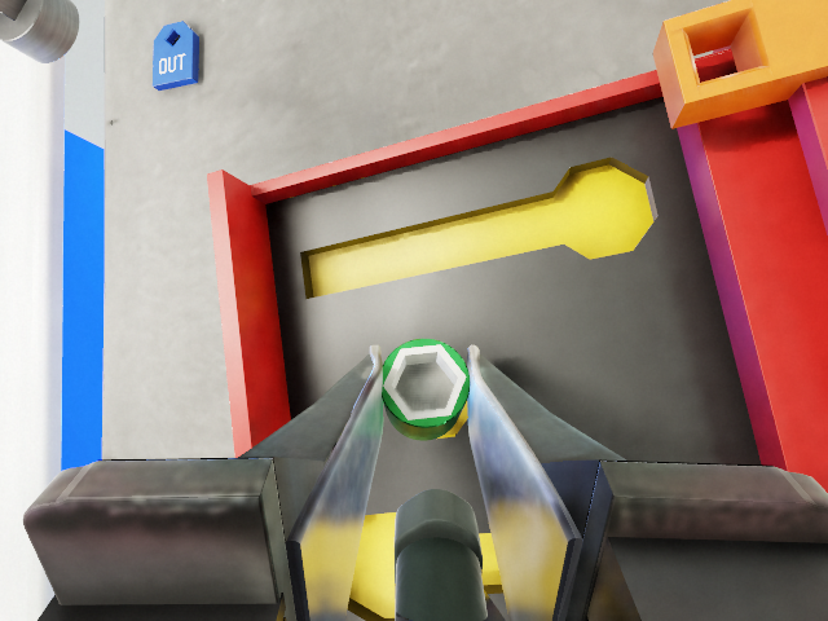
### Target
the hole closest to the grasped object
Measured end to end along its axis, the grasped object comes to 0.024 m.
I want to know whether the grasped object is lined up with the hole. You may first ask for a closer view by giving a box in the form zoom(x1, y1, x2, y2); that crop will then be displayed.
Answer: zoom(330, 300, 520, 490)
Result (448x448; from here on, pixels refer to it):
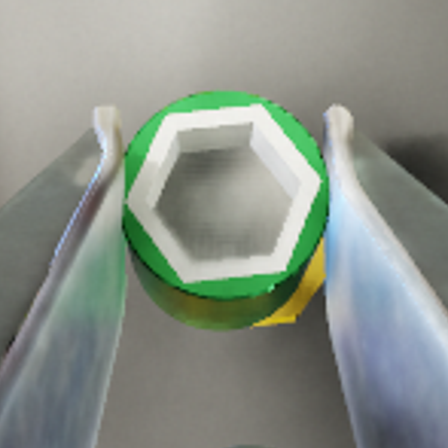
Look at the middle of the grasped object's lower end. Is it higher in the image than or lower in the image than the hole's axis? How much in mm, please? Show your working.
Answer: Leading end at (219, 238), hole at (240, 230)
Gap along the axis ≈ 8.2 mm
Pushed straight in, it lands at (235, 233)
Its miss has a component of 3.6 px down in the image
Scale that way ≈ 7.91 px/mm
Offset = 3.6 / 7.91 = 0.5 mm
=> 0.5 mm lower
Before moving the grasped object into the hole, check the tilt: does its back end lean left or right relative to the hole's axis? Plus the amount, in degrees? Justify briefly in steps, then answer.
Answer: Leading end at (219, 238)
20 mm back along its center line: (222, 200)
If it were straight, that would be at (173, 252)
The difference has a component of 46.1 px right
At about 9.17 px/mm, that's 46.1 / 9.17 = 5.0 mm
Its back end leans asin(5.0 / 20) = 14° that way, so its leading end points left
=> 14° right
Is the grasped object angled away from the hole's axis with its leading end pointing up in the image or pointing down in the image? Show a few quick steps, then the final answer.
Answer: Leading end at (219, 238)
20 mm back along its center line: (222, 200)
If it were straight, that would be at (173, 252)
The difference has a component of 52.5 px up in the image
At about 9.62 px/mm, that's 52.5 / 9.62 = 5.5 mm
Its back end leans asin(5.5 / 20) = 16° that way, so its leading end points down in the image
=> down
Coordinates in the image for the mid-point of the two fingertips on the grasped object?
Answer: (220, 164)
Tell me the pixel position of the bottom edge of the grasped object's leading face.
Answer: (220, 331)
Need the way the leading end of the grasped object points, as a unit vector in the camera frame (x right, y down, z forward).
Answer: [0.00, 0.37, 0.93]
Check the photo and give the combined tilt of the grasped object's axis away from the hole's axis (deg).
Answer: 22
